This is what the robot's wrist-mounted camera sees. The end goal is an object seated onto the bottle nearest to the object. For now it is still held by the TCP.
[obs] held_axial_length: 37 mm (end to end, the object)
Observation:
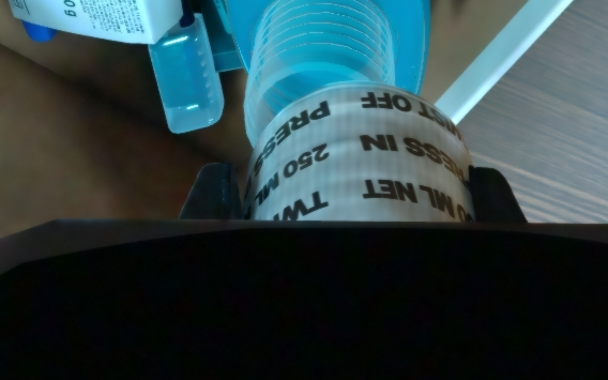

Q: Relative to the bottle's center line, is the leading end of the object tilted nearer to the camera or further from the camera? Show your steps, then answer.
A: If it were straight, the object would be seen about 39° from end-on
It's seen about 35° from end-on
Its back end leans 39 - 35 = 4° nearer to the camera, so its leading end points further from the camera
Final answer: Further

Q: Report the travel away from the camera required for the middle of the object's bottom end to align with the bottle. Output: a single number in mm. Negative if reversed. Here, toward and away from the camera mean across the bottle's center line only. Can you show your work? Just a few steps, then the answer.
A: Leading end at (359, 165), bottle at (318, 125)
Gap along the axis ≈ 10.5 mm
Pushed straight on, it lands at (360, 124)
Its miss has a component of 2.2 px nearer to the camera
Scale that way ≈ 5.1 px/mm
Offset = 2.2 / 5.1 = 0.4 mm
Final answer: 0.4
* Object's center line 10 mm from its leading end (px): (360, 206)
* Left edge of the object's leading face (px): (254, 162)
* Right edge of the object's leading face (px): (464, 169)
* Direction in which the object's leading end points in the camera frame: [0.00, -0.55, 0.83]
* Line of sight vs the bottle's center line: 36 deg
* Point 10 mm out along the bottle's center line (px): (316, 164)
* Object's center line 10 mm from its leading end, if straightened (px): (359, 210)
